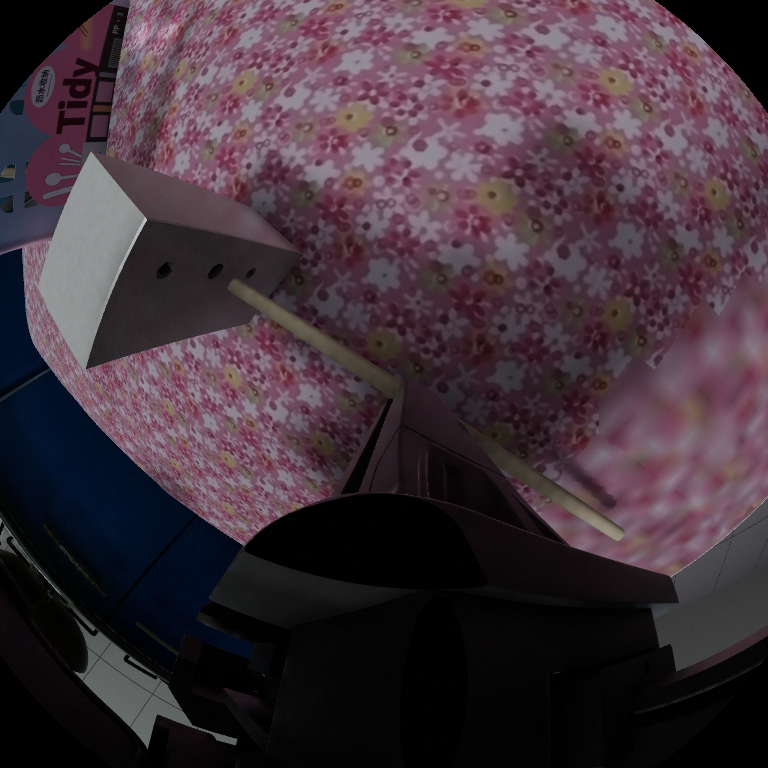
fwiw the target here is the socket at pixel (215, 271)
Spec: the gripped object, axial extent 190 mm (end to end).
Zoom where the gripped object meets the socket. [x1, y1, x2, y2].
[150, 230, 310, 390]
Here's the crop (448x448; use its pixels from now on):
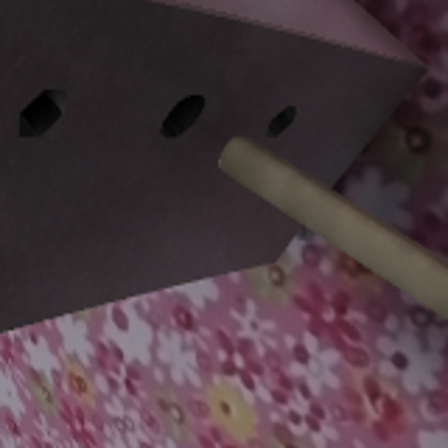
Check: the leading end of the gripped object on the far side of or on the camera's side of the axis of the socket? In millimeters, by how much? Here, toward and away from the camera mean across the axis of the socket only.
Far side, 7.4 mm
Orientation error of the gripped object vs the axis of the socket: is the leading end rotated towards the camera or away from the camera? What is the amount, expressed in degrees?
Towards, 1 degree
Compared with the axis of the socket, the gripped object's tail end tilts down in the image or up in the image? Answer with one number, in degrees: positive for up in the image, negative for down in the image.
11
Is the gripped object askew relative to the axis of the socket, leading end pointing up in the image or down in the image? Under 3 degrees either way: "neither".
Down
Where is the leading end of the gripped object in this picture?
(230, 150)
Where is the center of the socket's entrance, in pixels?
(182, 116)
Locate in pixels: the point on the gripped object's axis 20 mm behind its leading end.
(379, 246)
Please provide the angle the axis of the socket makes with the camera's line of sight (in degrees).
61 degrees
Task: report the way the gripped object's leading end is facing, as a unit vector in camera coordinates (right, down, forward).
[-0.83, -0.54, -0.16]
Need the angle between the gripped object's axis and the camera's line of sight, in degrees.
67 degrees
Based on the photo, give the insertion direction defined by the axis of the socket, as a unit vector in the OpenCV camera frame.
[-0.72, -0.69, -0.12]
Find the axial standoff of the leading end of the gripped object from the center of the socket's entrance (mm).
3.2 mm
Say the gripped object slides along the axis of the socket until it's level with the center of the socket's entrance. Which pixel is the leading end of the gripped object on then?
(212, 132)
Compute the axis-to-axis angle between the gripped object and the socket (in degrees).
11 degrees
